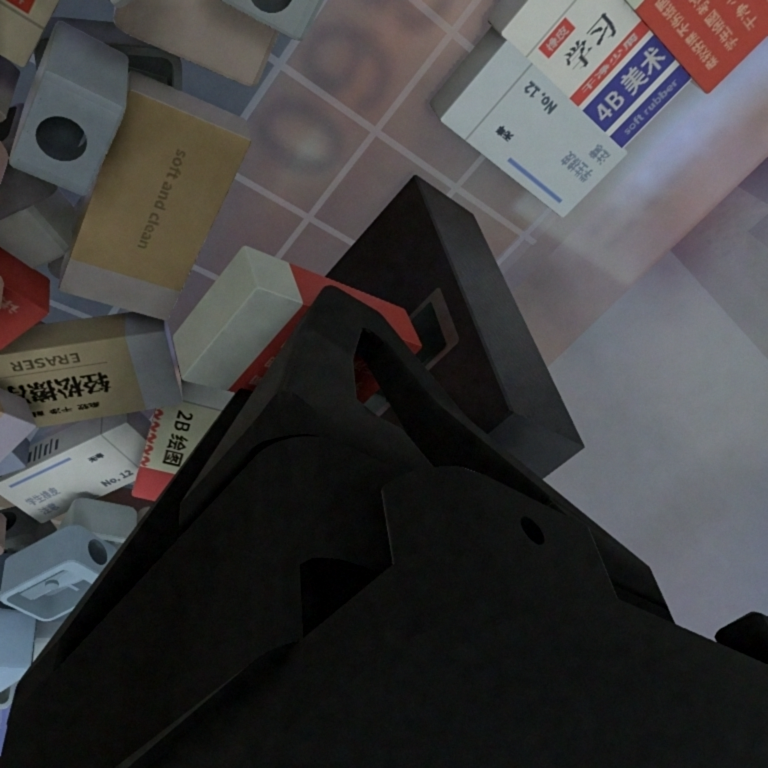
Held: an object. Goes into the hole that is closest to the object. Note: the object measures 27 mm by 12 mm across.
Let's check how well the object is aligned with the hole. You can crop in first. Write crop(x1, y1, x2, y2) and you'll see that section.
crop(130, 160, 540, 570)
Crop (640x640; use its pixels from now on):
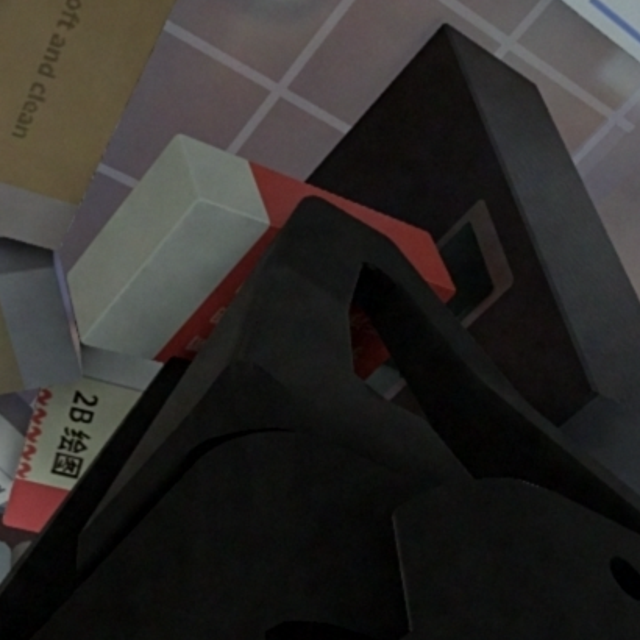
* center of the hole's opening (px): (413,320)
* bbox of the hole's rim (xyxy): [342, 219, 495, 418]
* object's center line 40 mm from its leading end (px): (154,248)
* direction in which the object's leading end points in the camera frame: [0.71, 0.21, 0.68]
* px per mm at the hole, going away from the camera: 3.8
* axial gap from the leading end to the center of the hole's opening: 3.6 mm
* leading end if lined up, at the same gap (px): (395,311)
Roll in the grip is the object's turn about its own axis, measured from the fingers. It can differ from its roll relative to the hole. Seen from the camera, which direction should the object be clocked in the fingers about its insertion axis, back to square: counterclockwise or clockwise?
counterclockwise
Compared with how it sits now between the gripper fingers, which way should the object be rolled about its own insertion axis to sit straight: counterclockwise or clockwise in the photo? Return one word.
counterclockwise
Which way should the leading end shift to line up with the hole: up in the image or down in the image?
up
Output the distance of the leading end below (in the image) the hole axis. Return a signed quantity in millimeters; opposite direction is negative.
1.9
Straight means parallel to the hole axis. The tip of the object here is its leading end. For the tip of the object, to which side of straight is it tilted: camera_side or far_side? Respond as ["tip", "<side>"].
["tip", "far_side"]
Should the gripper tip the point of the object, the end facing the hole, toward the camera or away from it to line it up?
Toward the camera
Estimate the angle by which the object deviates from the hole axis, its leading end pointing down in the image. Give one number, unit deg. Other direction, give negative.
-6
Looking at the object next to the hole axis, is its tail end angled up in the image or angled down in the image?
down
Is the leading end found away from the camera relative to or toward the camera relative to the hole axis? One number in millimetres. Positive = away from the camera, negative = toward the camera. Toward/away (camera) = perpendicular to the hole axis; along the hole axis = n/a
1.5
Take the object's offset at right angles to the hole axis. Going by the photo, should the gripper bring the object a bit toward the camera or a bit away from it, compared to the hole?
A bit toward the camera, 1.5 mm.
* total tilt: 11 degrees
